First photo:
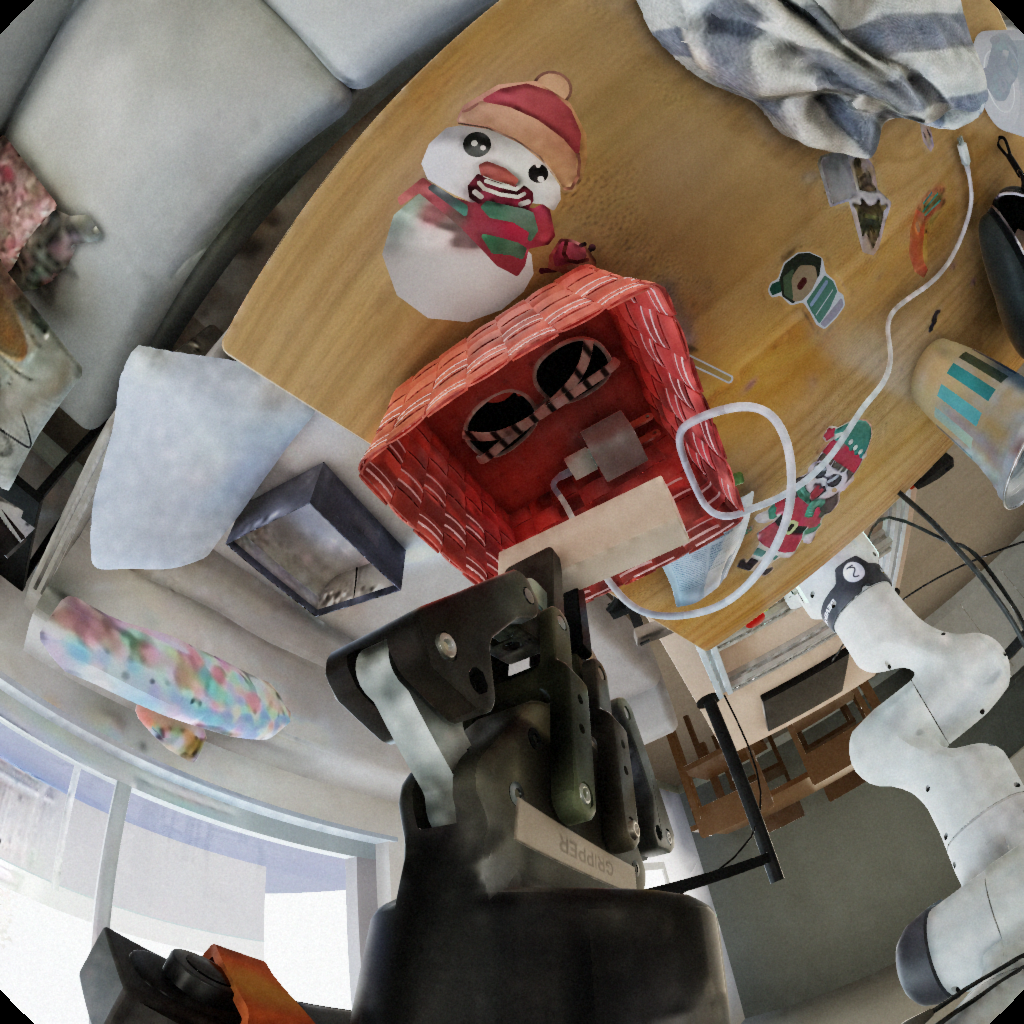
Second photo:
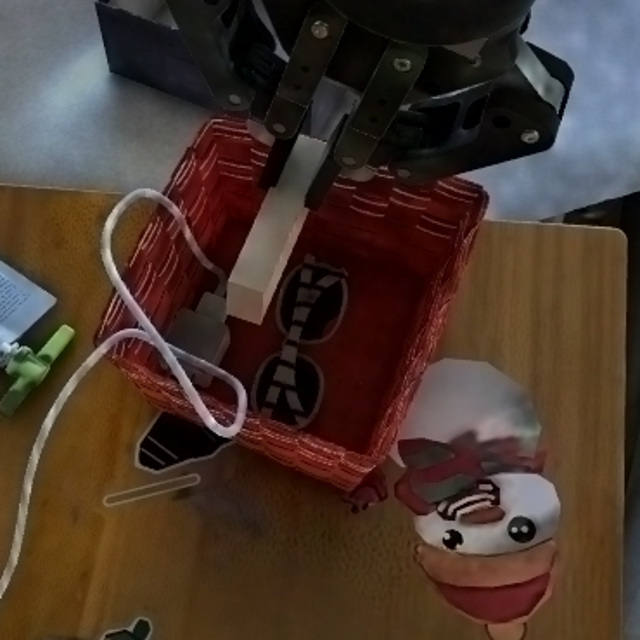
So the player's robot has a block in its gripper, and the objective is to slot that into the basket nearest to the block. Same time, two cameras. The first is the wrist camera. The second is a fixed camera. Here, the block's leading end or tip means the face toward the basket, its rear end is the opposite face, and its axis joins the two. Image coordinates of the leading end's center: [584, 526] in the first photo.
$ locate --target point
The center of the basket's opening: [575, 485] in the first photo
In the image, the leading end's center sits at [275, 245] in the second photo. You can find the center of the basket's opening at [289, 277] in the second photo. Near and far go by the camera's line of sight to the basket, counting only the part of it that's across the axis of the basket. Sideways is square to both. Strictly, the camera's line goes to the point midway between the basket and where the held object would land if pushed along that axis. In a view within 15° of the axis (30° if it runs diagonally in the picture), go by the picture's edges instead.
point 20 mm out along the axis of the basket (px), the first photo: [587, 515]
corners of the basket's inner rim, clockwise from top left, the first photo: [359, 456], [648, 280], [734, 510], [523, 620]
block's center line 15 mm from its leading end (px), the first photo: [588, 553]
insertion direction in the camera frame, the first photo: [-0.14, -0.62, 0.77]
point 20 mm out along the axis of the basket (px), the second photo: [289, 255]
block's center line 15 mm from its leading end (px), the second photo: [277, 224]
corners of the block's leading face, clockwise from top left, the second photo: [288, 170], [321, 180], [260, 325], [225, 313]
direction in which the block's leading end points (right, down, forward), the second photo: [0.04, 0.39, 0.92]
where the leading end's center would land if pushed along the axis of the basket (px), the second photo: [275, 262]
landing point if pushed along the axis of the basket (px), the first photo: [575, 502]

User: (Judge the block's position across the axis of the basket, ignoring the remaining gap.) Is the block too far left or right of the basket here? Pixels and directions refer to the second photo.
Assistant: left

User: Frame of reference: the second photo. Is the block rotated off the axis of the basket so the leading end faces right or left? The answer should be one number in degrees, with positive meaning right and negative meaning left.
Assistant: -5

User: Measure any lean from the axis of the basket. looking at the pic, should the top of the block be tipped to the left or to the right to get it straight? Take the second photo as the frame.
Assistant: left

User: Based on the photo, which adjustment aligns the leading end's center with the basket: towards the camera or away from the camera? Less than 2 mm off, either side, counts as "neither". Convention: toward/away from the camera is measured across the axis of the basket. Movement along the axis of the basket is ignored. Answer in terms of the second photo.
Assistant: towards

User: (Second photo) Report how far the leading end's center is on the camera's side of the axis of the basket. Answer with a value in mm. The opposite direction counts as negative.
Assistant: -6.9

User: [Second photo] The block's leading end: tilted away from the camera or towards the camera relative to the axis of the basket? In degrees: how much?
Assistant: towards, 6°

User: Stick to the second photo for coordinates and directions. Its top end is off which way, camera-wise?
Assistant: Away from the camera.

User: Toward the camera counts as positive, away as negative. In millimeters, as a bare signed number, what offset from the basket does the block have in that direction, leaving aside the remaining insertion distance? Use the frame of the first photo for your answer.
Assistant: -8.7
